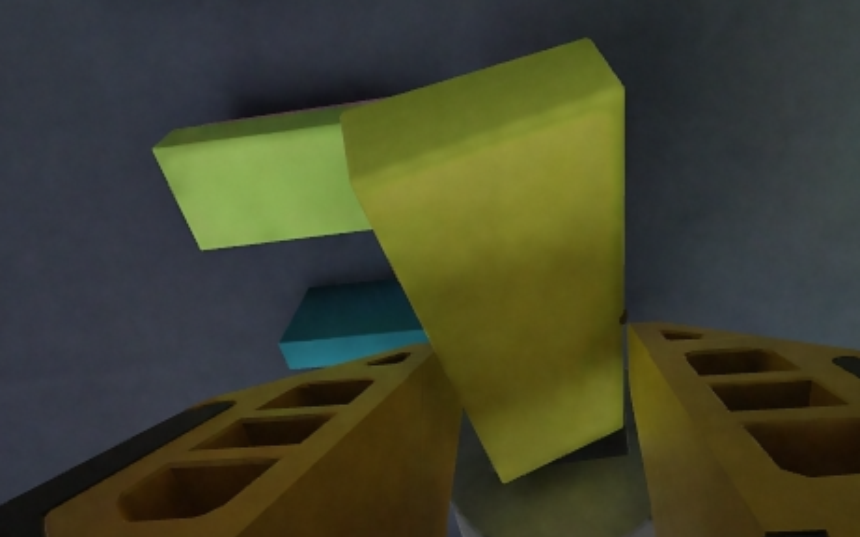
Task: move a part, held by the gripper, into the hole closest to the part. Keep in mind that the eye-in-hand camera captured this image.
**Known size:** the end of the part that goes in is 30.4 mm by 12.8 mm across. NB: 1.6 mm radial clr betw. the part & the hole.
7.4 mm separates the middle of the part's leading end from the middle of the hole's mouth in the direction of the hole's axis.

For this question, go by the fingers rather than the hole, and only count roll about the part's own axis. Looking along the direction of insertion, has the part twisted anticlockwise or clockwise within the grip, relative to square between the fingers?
anticlockwise

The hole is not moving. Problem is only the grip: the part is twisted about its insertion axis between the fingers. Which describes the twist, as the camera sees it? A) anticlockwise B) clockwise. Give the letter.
A

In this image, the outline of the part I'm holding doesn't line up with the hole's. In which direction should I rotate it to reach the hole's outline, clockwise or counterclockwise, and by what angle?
Clockwise, 18°.

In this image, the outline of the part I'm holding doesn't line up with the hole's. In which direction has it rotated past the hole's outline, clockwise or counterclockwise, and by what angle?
Counterclockwise, 18°.

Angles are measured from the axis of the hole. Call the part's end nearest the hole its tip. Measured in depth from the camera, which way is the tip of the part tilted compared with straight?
Away from the camera

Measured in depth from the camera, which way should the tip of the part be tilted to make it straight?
Toward the camera

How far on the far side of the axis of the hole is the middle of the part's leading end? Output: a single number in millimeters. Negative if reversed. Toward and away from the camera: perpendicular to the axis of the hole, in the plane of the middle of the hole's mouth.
-4.4

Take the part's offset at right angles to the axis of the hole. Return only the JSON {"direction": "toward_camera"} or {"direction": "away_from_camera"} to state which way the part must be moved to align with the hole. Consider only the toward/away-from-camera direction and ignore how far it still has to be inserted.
{"direction": "away_from_camera"}

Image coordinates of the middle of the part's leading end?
[556, 432]

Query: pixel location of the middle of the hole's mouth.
[559, 437]

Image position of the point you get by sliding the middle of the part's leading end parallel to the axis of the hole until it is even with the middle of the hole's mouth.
[560, 453]
